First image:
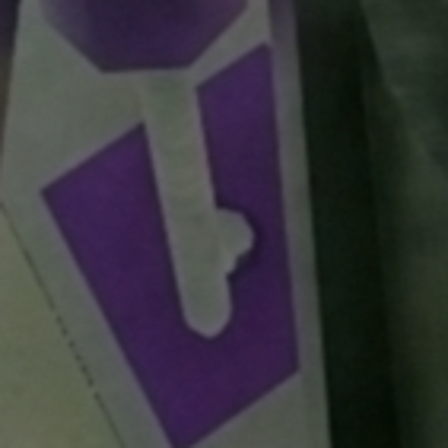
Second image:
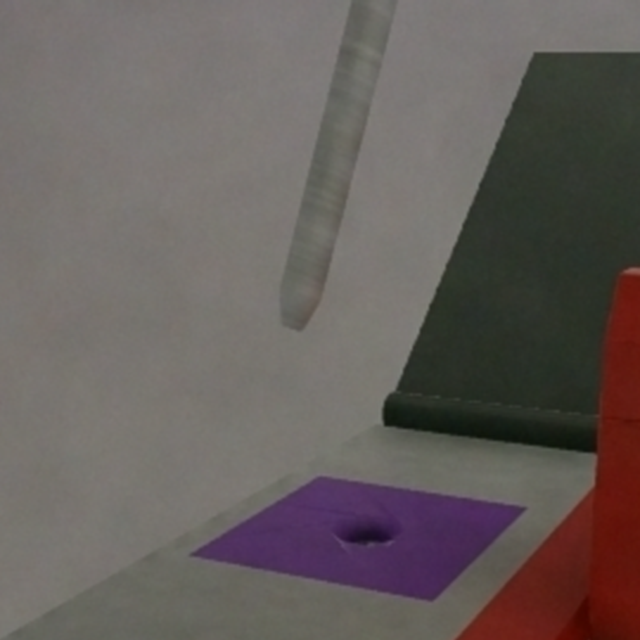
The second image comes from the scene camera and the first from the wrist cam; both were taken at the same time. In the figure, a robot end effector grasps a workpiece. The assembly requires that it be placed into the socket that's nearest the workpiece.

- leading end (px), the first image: x=210, y=323
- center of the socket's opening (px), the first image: x=222, y=239
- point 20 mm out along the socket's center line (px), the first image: x=212, y=227
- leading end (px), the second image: x=291, y=329
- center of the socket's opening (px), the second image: x=367, y=530
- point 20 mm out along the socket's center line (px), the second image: x=363, y=384
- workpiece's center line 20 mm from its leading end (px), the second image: x=334, y=159
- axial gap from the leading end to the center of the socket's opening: 28.1 mm
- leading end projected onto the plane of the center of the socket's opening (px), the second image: x=303, y=547
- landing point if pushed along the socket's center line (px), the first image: x=225, y=330
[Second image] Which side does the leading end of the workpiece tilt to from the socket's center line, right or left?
left
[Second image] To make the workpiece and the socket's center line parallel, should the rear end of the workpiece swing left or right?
left
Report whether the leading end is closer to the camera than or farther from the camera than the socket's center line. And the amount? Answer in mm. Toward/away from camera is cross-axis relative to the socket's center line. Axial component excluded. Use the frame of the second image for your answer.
5.1 mm closer
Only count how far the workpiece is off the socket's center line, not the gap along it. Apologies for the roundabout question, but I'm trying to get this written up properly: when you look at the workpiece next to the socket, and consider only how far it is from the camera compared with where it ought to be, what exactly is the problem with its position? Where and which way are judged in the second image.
It's too close to the camera
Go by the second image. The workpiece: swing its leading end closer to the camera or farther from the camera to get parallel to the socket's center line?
farther
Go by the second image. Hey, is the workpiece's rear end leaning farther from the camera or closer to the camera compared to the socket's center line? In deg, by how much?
11° farther
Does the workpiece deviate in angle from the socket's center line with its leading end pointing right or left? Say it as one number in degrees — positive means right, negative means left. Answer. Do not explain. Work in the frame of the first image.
1
